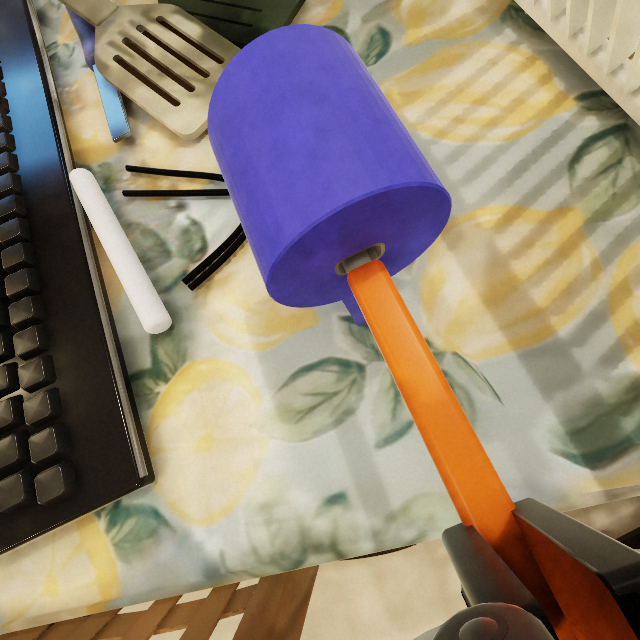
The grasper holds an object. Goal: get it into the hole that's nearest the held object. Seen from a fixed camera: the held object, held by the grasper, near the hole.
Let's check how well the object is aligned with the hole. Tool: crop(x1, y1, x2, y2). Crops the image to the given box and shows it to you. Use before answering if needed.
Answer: crop(280, 230, 480, 430)
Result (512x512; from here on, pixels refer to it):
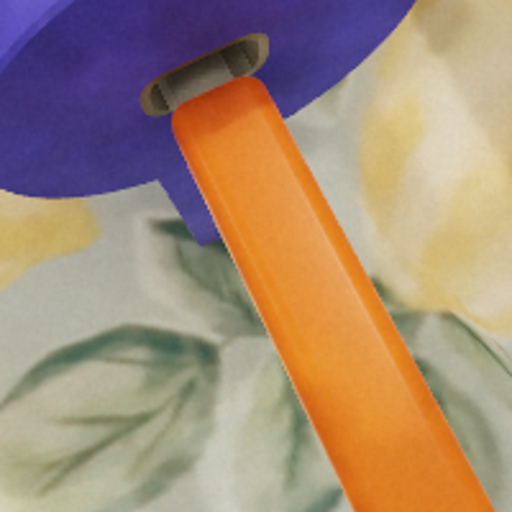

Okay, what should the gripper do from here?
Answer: Tilt the object's rear end 5 degrees further from the camera, pivoting on its leading end. Shift the object 1.5 mm nearer to the camera. Then slide it straight in.
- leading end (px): (211, 96)
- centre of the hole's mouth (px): (204, 76)
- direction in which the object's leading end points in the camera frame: [-0.36, -0.86, 0.37]
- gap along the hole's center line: 1.8 mm
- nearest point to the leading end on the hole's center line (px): (211, 90)
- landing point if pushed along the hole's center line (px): (204, 83)
